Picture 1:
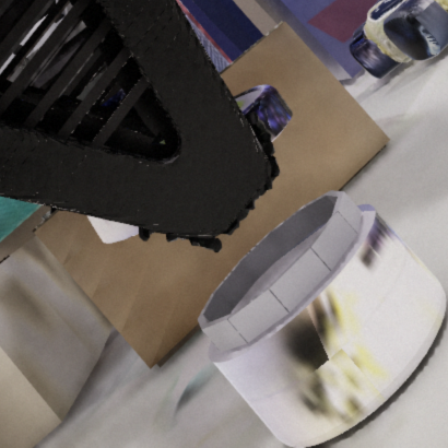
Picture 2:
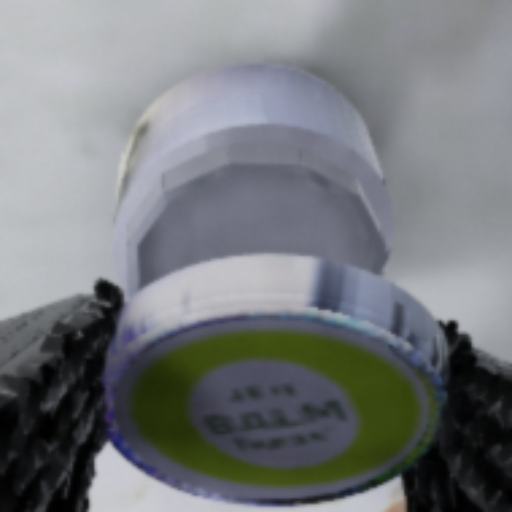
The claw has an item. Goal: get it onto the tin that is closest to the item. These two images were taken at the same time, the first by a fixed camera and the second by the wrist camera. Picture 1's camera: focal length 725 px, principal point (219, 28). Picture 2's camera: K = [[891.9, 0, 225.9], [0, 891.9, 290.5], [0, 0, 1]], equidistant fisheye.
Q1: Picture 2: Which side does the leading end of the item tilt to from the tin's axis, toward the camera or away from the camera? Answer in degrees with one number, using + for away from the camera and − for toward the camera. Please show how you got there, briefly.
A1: Leading end at (272, 376)
10 mm back along its center line: (268, 447)
If it were straight, that would be at (279, 441)
The difference has a component of 5.6 px away from the camera
At about 5.68 px/mm, that's 5.6 / 5.68 = 1.0 mm
Its tail end leans asin(1.0 / 10) = 6° that way, so its leading end points toward the camera
Final answer: -6
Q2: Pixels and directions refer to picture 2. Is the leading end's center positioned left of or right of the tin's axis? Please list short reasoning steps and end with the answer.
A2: Leading end at (272, 376), tin at (256, 272)
Gap along the axis ≈ 19.5 mm
Pushed straight on, it lands at (261, 271)
Its miss has a component of 4.9 px right
Scale that way ≈ 7.45 px/mm
Offset = 4.9 / 7.45 = 0.7 mm
Final answer: Right
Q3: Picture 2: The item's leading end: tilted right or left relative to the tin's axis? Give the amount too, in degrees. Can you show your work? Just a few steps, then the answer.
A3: Leading end at (272, 376)
10 mm back along its center line: (268, 447)
If it were straight, that would be at (279, 441)
The difference has a component of 12.1 px left
At about 9.04 px/mm, that's 12.1 / 9.04 = 1.3 mm
Its tail end leans asin(1.3 / 10) = 7° that way, so its leading end points right
Final answer: Right, 7 degrees
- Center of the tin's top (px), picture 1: (269, 255)
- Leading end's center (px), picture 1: (198, 174)
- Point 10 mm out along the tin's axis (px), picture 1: (233, 213)
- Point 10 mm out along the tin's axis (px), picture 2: (261, 323)
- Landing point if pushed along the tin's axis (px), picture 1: (268, 255)
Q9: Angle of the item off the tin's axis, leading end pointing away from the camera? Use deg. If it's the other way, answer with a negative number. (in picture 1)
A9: 6
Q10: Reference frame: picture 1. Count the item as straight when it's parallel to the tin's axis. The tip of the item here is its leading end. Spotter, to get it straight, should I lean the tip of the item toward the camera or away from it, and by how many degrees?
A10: Toward the camera, 6°
